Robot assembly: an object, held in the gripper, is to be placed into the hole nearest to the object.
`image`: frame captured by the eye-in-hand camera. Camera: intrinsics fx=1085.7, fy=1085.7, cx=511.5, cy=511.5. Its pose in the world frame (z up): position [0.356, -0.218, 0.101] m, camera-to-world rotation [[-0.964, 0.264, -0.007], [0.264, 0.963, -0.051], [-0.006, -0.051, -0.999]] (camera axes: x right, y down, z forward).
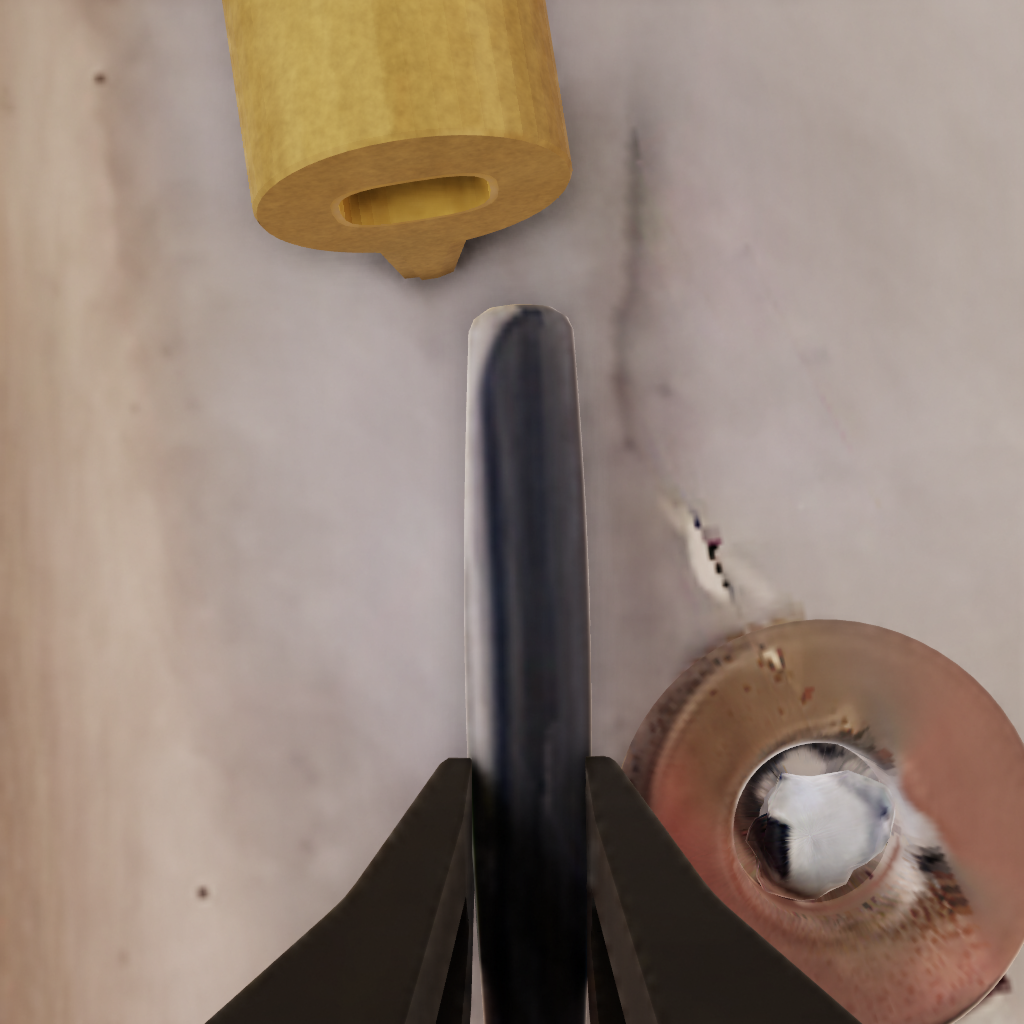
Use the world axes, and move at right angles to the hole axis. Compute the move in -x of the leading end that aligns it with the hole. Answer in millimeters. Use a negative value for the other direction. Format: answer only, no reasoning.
-10
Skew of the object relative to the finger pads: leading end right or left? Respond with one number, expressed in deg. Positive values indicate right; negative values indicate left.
-1
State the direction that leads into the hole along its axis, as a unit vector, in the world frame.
[-0.11, -0.99, 0.00]
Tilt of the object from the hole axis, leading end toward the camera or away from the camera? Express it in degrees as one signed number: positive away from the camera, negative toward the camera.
5
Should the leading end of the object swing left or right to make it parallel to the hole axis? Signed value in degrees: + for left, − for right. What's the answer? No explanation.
8
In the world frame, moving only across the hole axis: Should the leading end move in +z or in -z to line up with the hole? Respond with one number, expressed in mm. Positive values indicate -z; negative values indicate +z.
-2
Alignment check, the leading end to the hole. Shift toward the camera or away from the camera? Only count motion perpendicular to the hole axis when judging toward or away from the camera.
Toward
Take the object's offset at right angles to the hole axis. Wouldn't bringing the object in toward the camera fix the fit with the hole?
Yes
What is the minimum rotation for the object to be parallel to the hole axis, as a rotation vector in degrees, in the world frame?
[-5, 1, 8]
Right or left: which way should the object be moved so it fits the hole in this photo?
left
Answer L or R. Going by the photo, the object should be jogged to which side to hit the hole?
L
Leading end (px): (520, 307)
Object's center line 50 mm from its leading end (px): (528, 739)
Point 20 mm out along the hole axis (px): (441, 369)
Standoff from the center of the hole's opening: 14 mm
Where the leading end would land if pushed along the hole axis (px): (502, 194)
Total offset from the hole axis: 10 mm
